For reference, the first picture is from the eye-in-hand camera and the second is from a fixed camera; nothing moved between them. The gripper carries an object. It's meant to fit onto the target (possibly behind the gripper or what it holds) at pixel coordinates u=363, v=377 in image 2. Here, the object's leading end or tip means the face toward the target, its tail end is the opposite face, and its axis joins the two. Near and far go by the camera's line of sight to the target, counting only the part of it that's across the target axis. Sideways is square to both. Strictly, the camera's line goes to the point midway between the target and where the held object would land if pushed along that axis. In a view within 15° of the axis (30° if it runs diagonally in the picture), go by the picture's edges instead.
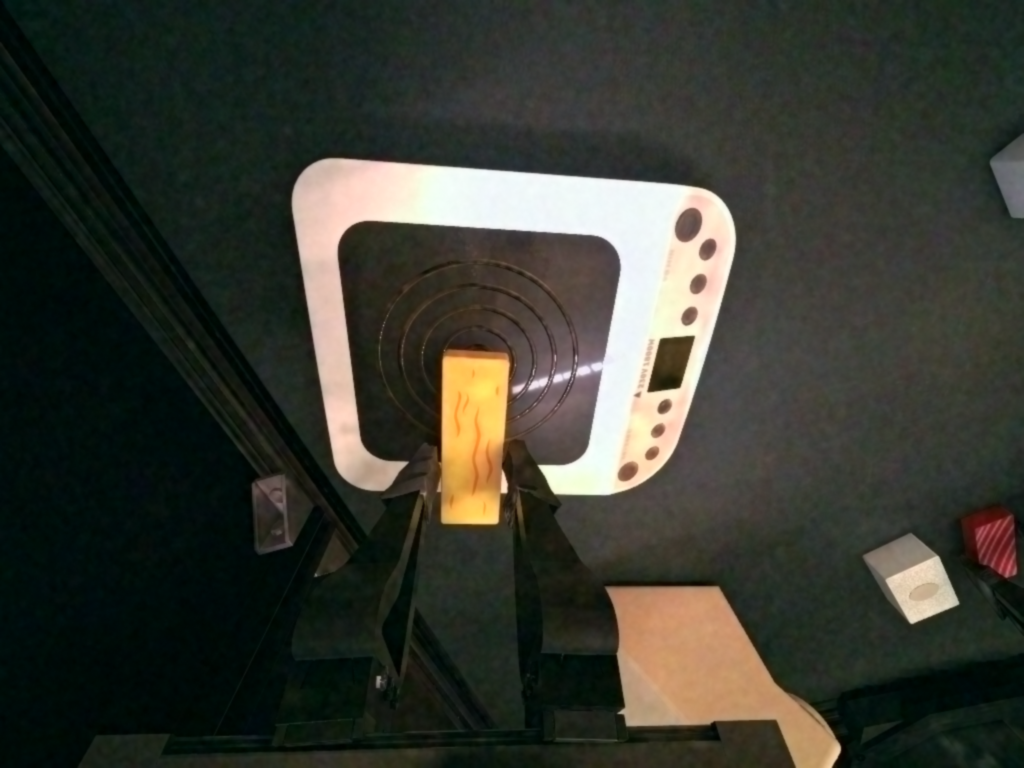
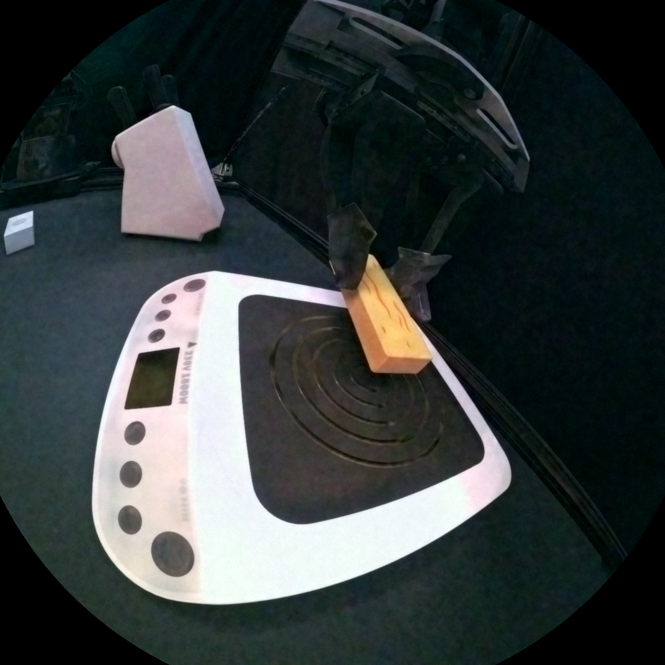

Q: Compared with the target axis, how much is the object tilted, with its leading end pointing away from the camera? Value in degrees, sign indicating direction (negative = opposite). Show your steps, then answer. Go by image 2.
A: Leading end at (367, 309)
10 mm back along its center line: (377, 294)
If it were straight, that would be at (376, 292)
The difference has a component of 0.8 px closer to the camera
At about 0.78 px/mm, that's 0.8 / 0.78 = 1.0 mm
Its tail end leans asin(1.0 / 10) = 6° that way, so its leading end points farther from the camera
Final answer: 6

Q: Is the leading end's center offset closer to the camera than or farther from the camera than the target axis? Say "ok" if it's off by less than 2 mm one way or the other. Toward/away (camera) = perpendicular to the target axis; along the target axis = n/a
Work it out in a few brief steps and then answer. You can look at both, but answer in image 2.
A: Image 2: leading end at (367, 309), target at (363, 377)
Image 1: leading end at (473, 434), target at (483, 362)
Let g be the gap along the axis, d the offset away from image 2's camera, and s the offset to the right in image 2
s ≈ -14.6 mm
In image 2 it looks 28.1 mm out along the axis: 0.78 g + 0.62 d + 0.05 s = 28.1
In image 1 it looks -2.7 mm across the axis (right is positive): -0.66 d - 0.75 s = -2.7
Solving: g = 20.5 mm, d = 20.7 mm
Final answer: Farther

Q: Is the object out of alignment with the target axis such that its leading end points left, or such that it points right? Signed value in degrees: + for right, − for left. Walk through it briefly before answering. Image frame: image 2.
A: Leading end at (367, 309)
10 mm back along its center line: (377, 294)
If it were straight, that would be at (376, 292)
The difference has a component of 1.9 px right
At about 2.14 px/mm, that's 1.9 / 2.14 = 0.9 mm
Its tail end leans asin(0.9 / 10) = 5° that way, so its leading end points left
Final answer: -5

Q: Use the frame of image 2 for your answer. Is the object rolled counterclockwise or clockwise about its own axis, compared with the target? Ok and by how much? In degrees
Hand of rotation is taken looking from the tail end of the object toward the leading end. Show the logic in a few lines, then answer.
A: Across its leading end, its midline runs from (345, 305) to (387, 313)
Matched to the target, that would run from (345, 305) to (387, 313)
So it's rolled about 0°
Final answer: 0°
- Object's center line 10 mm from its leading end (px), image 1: (472, 445)
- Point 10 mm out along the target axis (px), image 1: (482, 371)
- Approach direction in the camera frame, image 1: [-0.05, -0.46, 0.89]
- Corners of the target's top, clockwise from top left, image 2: (208, 269), (402, 304), (521, 477), (205, 608)
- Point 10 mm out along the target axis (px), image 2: (373, 362)
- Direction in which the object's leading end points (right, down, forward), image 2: [-0.40, 0.66, 0.64]
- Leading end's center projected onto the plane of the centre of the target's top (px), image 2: (350, 340)
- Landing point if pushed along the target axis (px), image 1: (475, 410)

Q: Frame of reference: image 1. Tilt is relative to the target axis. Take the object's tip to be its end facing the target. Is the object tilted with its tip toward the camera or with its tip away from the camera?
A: It's tilted 8° with its tip away from the camera.

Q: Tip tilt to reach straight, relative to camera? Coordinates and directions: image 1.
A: 8° toward the camera.
